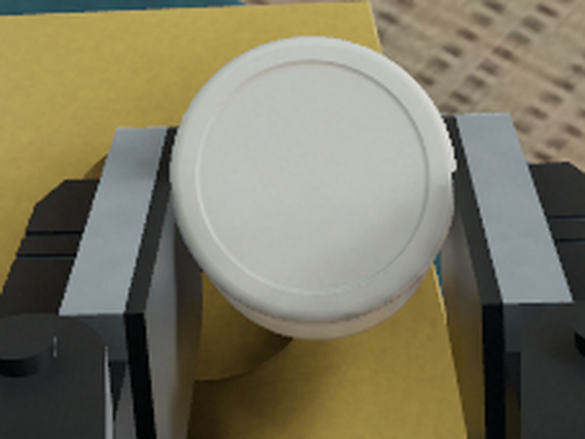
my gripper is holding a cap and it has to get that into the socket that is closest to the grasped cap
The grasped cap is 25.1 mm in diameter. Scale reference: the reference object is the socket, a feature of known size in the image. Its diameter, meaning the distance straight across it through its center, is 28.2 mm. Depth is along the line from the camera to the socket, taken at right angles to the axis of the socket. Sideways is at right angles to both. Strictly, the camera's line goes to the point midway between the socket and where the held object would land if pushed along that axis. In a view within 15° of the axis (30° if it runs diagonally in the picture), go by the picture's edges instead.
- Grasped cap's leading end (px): (315, 213)
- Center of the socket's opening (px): (191, 249)
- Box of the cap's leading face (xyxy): [193, 93, 438, 340]
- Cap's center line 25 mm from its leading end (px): (311, 175)
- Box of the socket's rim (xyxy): [59, 130, 319, 380]
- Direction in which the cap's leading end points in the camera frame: [0.11, 0.33, 0.94]
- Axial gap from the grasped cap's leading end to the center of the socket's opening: 9.5 mm
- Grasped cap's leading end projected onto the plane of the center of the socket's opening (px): (296, 251)
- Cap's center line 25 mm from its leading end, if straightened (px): (373, 95)
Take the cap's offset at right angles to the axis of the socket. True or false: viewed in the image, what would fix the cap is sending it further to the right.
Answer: False
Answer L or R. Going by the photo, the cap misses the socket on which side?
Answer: R
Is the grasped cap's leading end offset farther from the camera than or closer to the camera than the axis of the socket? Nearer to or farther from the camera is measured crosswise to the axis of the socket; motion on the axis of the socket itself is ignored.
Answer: Farther
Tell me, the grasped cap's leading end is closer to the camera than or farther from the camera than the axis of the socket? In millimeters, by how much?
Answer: Farther, 5.0 mm
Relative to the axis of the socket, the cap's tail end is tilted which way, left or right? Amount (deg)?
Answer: Left, 5°
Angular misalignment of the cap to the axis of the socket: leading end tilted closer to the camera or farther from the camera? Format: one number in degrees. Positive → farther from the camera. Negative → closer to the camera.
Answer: 21
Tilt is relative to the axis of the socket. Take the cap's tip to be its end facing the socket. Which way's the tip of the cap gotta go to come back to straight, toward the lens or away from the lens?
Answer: Toward
